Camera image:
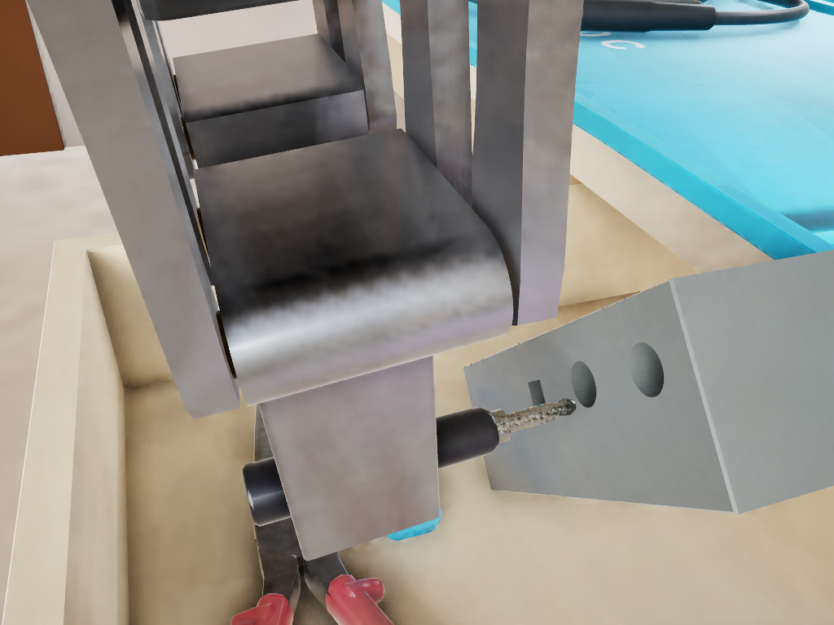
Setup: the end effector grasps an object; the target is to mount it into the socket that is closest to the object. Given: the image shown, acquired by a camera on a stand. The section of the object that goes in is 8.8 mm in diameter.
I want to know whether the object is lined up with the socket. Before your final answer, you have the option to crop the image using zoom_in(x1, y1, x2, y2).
zoom_in(360, 270, 620, 530)
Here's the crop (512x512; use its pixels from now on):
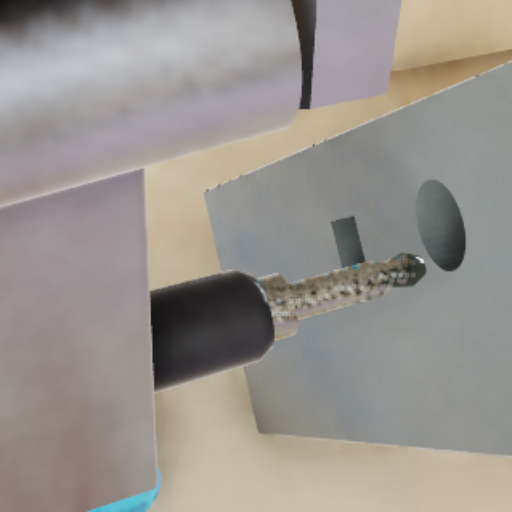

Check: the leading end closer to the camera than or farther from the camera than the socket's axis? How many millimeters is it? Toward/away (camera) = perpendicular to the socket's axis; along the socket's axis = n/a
Closer, 5.4 mm

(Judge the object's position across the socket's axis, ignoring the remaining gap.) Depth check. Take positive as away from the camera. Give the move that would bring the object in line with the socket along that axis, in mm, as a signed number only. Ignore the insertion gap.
+5.4

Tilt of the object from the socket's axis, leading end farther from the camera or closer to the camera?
Closer

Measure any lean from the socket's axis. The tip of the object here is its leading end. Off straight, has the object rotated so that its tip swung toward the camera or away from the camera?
Toward the camera

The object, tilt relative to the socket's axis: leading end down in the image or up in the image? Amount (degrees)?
Up, 3°

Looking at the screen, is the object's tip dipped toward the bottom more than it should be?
No
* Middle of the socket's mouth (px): [440, 225]
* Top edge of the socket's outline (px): [428, 179]
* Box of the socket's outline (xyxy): [415, 179, 465, 271]
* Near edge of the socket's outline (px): [462, 219]
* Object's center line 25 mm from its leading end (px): [179, 333]
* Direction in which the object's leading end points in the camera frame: [0.95, -0.22, 0.23]
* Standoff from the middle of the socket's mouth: 5.8 mm
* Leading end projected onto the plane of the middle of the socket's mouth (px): [474, 253]
